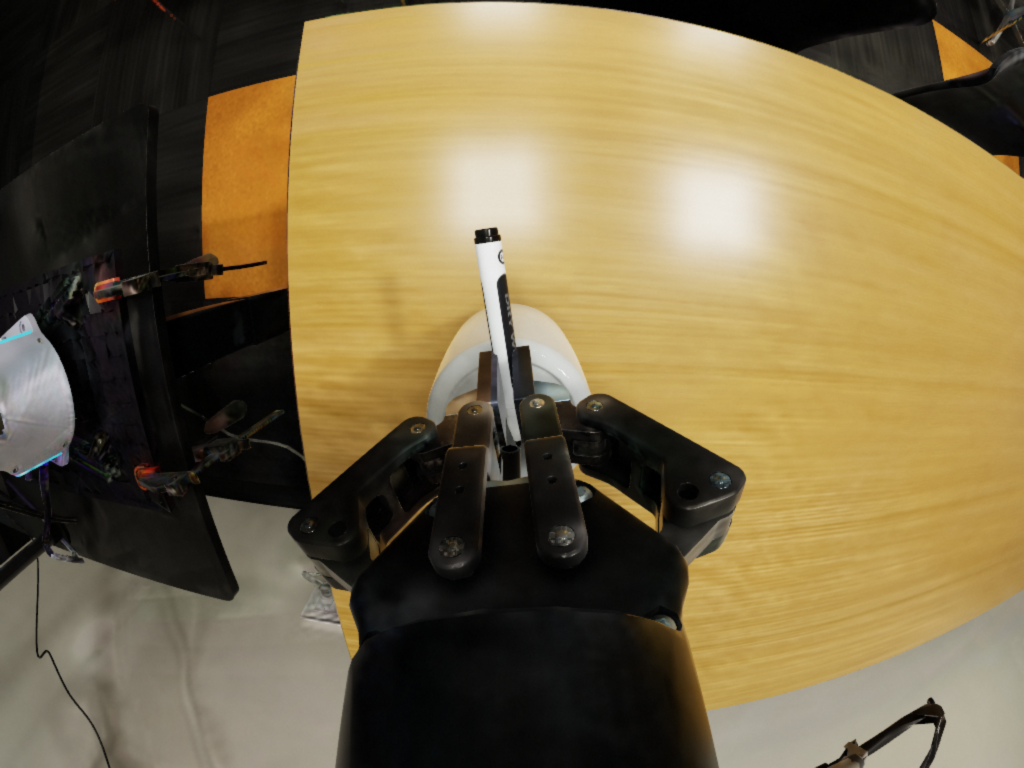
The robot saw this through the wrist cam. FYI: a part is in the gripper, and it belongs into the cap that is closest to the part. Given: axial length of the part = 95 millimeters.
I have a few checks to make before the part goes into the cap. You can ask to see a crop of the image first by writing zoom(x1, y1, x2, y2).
zoom(500, 380, 600, 480)
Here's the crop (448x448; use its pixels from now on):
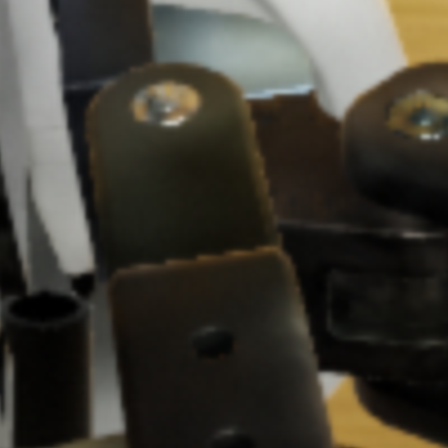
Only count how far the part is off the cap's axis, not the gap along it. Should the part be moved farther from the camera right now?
Yes
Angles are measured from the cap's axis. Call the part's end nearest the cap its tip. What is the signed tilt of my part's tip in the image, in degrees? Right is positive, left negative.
7°
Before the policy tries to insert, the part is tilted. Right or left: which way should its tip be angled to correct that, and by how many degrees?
Left, 7 degrees
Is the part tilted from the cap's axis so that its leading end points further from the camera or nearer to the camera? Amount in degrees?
5 degrees further
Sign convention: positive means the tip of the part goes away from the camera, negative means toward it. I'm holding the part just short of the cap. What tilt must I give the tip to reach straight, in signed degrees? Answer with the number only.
-5
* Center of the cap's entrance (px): (44, 307)
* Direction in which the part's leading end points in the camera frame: [0.14, 0.93, 0.35]
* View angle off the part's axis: 62 degrees
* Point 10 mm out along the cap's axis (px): (41, 218)
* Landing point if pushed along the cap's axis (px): (86, 336)
